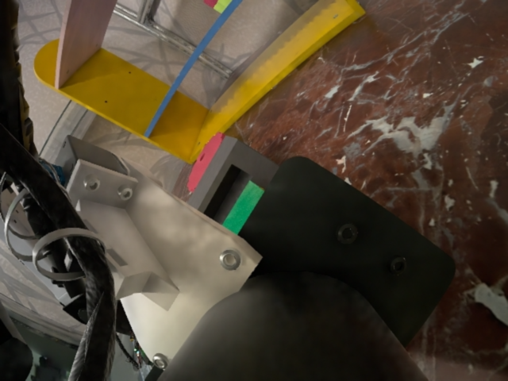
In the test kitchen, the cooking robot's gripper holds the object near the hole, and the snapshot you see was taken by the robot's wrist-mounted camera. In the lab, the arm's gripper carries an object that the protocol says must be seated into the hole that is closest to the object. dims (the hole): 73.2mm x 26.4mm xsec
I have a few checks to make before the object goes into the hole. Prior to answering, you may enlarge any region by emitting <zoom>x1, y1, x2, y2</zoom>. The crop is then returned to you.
<zoom>130, 130, 310, 310</zoom>
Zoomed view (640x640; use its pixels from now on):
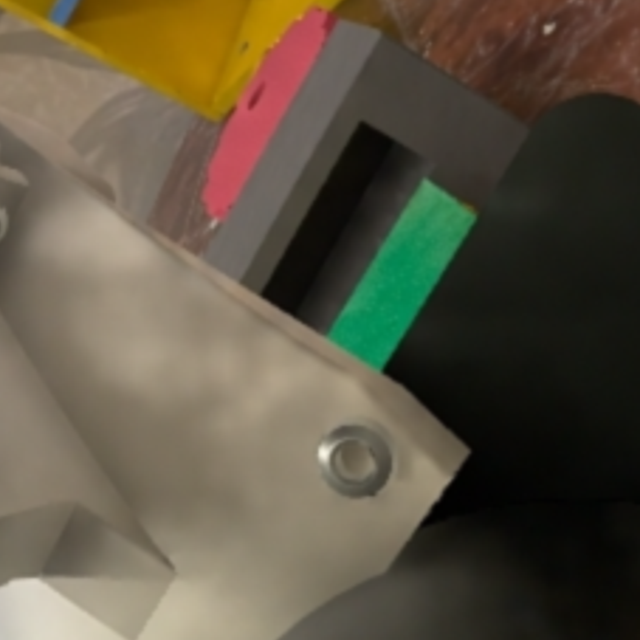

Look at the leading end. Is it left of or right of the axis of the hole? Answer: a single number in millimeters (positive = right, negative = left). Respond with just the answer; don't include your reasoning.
13

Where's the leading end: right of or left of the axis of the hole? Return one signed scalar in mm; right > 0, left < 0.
13

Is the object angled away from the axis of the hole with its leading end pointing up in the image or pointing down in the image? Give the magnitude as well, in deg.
0°

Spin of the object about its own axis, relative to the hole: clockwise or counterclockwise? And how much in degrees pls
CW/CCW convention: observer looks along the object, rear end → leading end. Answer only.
1° clockwise

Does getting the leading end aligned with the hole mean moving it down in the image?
no

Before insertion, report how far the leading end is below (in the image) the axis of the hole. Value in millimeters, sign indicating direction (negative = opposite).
12

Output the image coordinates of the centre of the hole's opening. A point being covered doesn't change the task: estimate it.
[332, 257]

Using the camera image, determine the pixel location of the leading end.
[387, 301]

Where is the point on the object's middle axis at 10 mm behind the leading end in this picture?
[400, 314]

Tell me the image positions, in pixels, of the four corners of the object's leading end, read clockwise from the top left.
[423, 177], [482, 213], [356, 414], [293, 388]

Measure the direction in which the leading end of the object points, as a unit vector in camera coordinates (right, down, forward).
[-0.37, -0.28, 0.88]

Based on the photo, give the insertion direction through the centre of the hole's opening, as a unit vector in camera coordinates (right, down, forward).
[-0.37, -0.28, 0.88]

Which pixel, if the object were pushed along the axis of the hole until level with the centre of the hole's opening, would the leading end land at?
[378, 290]

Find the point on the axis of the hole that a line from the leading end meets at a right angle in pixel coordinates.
[341, 267]
